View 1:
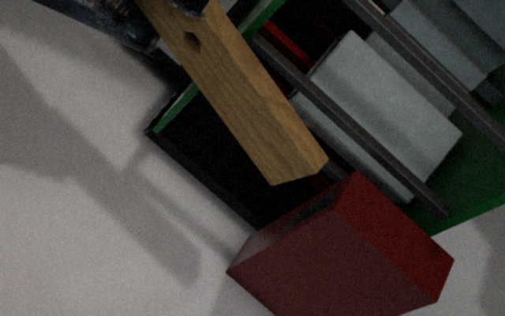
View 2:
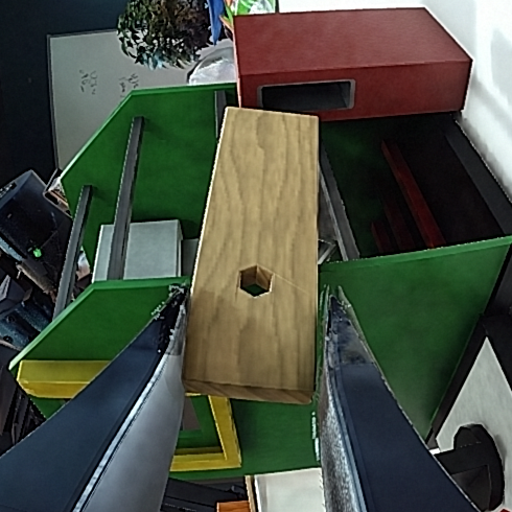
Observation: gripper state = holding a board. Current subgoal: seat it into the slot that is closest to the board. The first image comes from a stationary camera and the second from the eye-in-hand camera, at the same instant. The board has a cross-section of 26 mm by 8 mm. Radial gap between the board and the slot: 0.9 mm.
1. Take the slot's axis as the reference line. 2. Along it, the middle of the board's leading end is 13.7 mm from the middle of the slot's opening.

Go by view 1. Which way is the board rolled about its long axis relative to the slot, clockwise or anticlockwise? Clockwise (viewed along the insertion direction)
clockwise

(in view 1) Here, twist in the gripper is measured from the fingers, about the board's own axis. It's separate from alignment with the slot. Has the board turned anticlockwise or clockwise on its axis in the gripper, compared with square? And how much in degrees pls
clockwise, 5 deg

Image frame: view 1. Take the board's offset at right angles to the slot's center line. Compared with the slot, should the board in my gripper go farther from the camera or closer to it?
It should go farther from the camera.

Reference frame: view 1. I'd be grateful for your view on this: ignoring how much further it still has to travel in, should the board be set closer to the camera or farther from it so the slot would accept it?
farther

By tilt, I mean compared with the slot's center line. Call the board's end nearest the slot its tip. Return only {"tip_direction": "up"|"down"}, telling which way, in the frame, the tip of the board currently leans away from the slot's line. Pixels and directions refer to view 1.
{"tip_direction": "down"}

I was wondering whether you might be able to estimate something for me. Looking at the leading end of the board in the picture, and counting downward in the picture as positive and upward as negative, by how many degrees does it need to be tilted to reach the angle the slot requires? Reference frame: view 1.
-11°

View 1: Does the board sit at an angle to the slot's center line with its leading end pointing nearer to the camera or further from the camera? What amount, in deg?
further, 4 deg

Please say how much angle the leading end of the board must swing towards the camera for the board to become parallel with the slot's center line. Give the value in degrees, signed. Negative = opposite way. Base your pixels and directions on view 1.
4

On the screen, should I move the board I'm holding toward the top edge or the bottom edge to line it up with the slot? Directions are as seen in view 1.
bottom

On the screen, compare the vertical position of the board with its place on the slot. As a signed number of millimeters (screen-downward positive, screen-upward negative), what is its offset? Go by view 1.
-7 mm

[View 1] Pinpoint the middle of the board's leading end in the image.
(299, 173)

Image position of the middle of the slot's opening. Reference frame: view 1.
(311, 209)

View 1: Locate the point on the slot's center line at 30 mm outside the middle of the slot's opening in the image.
(247, 153)

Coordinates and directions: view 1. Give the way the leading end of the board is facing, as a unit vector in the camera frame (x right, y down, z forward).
[0.58, 0.79, 0.20]

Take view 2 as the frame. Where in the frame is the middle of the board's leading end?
(271, 120)

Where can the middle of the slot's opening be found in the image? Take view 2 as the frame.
(306, 97)

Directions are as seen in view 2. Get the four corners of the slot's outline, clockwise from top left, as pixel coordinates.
(261, 86), (351, 80), (349, 107), (262, 114)

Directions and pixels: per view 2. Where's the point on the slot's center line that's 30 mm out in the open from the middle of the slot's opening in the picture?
(324, 155)

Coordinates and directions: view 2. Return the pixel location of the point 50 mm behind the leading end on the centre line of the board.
(257, 267)

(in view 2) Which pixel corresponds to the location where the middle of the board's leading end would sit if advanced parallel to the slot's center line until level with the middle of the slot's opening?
(266, 96)

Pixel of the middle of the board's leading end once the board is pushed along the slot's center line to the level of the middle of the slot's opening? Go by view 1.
(329, 200)
